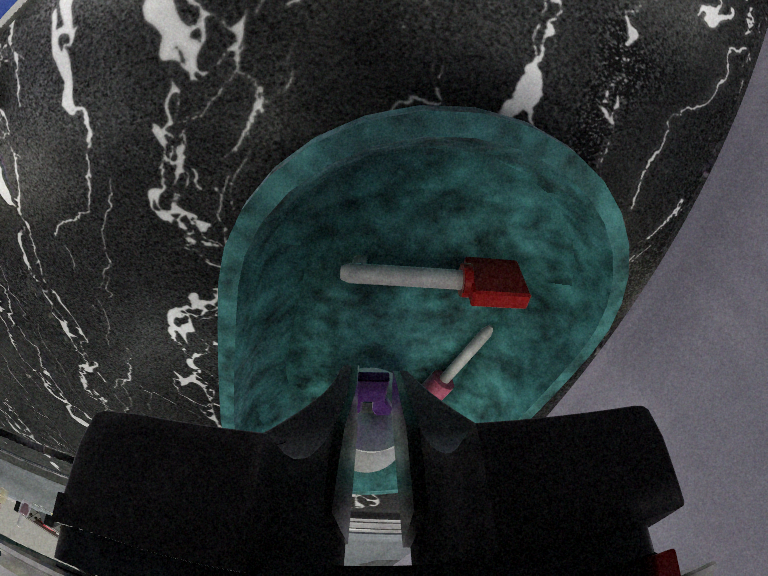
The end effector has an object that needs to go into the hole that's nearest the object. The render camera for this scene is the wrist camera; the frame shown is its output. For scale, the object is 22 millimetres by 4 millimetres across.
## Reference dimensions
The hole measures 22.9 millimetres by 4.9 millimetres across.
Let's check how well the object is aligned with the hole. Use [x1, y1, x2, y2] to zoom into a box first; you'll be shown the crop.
[300, 350, 430, 480]
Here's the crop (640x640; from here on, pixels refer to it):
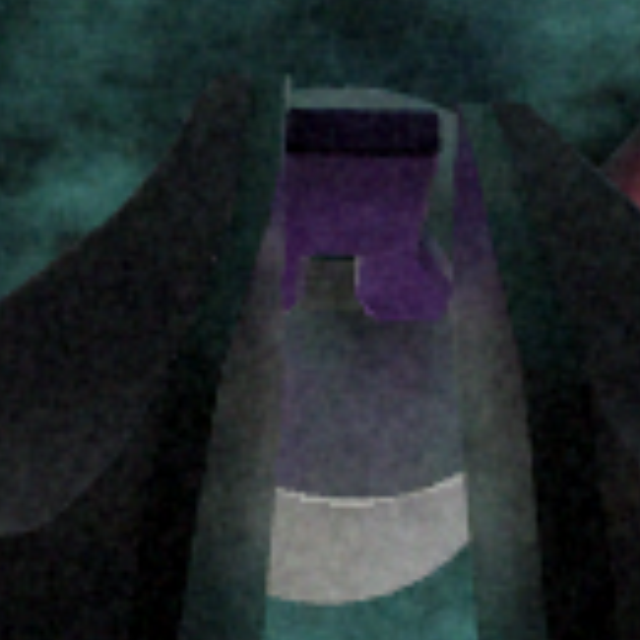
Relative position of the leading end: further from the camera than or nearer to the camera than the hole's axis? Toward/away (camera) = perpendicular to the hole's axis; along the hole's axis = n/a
nearer
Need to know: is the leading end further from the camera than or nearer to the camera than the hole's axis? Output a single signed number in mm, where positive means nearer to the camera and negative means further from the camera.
2.4
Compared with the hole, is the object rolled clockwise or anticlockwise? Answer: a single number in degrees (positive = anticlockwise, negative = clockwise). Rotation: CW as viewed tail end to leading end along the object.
1
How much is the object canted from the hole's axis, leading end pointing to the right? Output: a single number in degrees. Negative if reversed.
1
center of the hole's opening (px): [348, 285]
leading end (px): [327, 303]
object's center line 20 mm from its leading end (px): [338, 218]
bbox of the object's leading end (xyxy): [208, 281, 446, 324]
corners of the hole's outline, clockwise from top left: [226, 256], [470, 264], [471, 312], [224, 305]
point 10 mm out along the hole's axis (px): [356, 245]
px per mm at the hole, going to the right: 10.8
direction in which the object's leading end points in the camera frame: [-0.08, 0.63, 0.77]
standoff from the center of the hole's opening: 0.5 mm
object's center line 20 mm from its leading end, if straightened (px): [340, 221]
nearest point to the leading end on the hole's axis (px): [349, 283]
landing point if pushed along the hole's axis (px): [327, 305]
